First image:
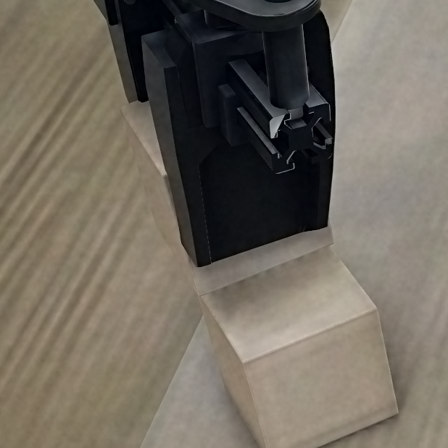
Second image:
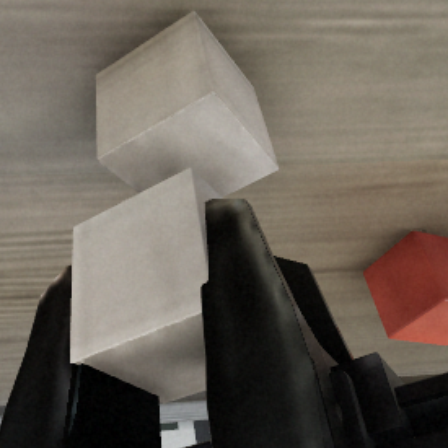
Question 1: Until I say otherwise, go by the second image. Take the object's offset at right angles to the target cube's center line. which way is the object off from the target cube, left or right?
left

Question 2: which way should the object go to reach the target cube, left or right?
right

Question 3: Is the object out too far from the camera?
Yes
